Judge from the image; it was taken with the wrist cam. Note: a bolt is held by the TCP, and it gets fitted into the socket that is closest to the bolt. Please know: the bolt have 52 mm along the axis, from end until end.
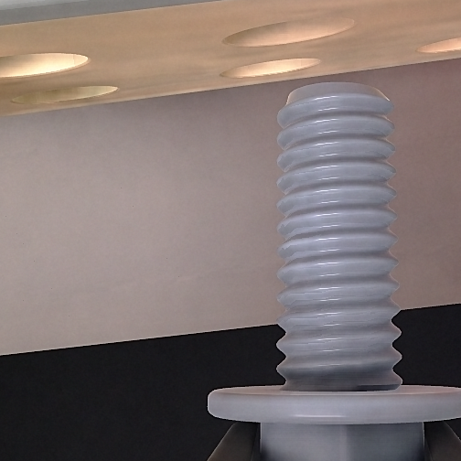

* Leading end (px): (338, 96)
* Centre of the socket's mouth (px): (289, 32)
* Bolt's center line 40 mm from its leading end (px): (343, 401)
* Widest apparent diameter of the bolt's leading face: 106 px
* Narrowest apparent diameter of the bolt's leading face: 32 px
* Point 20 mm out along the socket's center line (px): (310, 182)
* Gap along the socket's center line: 9.0 mm
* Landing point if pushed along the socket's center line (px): (329, 30)
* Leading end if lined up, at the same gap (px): (298, 99)

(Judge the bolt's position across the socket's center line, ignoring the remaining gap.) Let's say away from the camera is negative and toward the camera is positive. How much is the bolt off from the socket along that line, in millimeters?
-3.5 mm

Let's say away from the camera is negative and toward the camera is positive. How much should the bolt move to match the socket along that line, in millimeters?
+3.5 mm

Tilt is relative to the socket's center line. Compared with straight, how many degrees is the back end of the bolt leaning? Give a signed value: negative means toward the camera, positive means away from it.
-13°

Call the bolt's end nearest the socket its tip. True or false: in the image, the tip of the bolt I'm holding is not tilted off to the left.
True

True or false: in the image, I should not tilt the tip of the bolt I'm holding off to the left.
False
